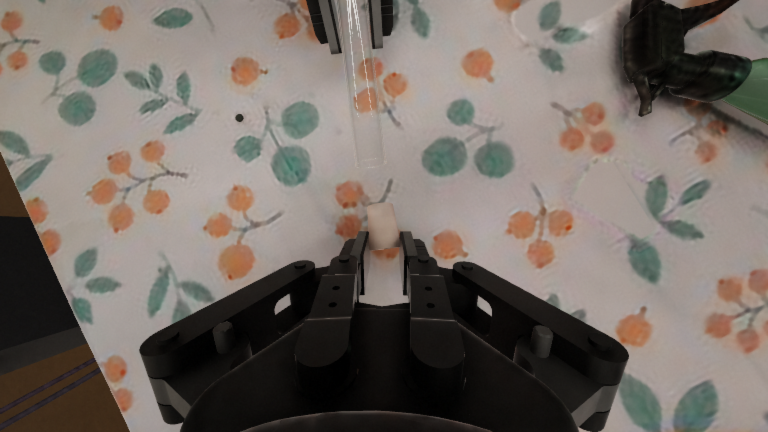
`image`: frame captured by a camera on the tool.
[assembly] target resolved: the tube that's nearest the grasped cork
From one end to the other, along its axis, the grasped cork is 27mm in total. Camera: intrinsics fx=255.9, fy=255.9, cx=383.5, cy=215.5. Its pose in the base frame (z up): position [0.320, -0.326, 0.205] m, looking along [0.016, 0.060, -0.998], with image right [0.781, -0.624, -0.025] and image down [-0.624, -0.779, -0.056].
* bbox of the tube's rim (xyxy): [357, 160, 384, 168]
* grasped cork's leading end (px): [380, 205]
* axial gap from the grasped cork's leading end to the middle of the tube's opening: 25.8 mm
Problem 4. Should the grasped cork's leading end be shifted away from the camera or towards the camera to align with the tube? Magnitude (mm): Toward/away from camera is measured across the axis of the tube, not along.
Can't tell exactly from this view: somewhere between 2.0 mm towards and 8.0 mm away. I'd look again from closer, or from another side.
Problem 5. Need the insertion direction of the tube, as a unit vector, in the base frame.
[0.53, 0.85, 0.00]
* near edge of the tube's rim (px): [370, 160]
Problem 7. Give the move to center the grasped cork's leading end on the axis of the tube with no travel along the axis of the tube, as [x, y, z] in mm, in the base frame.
[-2.2, 1.3, 0.4]
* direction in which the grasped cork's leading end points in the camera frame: [-0.12, -0.98, 0.14]
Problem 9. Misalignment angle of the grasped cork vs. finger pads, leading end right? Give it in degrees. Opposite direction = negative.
-7
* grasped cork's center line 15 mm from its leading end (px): [382, 229]
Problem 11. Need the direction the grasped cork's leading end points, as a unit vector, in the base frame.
[0.52, 0.85, -0.08]
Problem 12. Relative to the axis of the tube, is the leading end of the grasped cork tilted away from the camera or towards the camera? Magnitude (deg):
5° away
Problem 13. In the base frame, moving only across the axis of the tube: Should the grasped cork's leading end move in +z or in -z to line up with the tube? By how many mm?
Can't tell exactly from this view: probably between 3.0 mm -z and 7.0 mm +z. A closer look or another angle would help.
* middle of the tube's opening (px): [371, 164]
